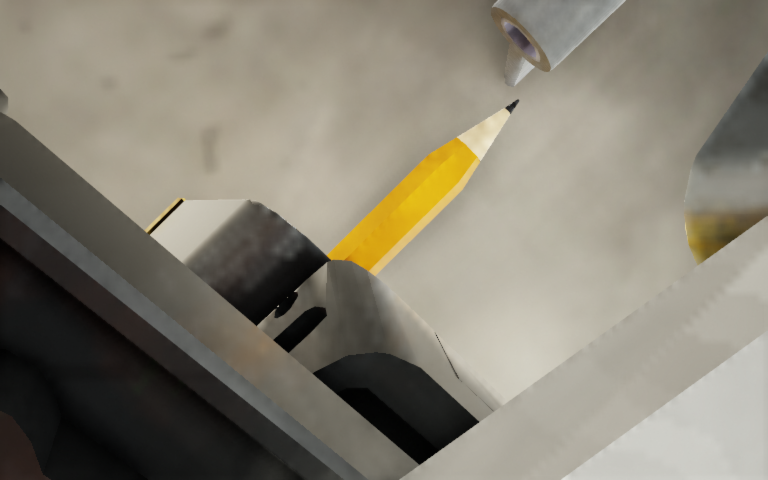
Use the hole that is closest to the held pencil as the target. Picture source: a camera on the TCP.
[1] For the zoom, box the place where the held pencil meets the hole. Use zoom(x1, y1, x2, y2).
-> zoom(400, 0, 680, 280)
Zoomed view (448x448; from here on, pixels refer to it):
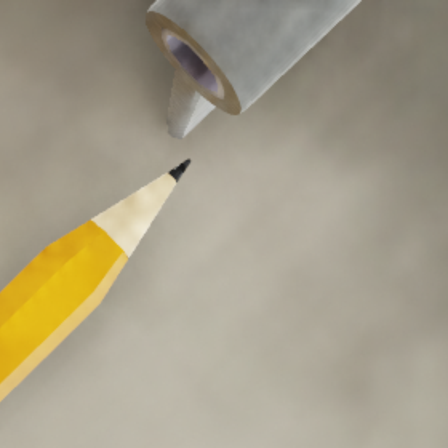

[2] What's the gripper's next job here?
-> Shift the held pencil 6 mm up in the image and 7 mm towards the camera. Then push it straight in.
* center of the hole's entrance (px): (192, 63)
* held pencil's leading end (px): (189, 159)
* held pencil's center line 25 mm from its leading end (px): (7, 339)
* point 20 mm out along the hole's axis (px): (35, 213)
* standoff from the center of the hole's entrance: 5 mm
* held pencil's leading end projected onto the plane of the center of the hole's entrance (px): (225, 126)
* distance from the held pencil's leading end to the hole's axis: 9 mm
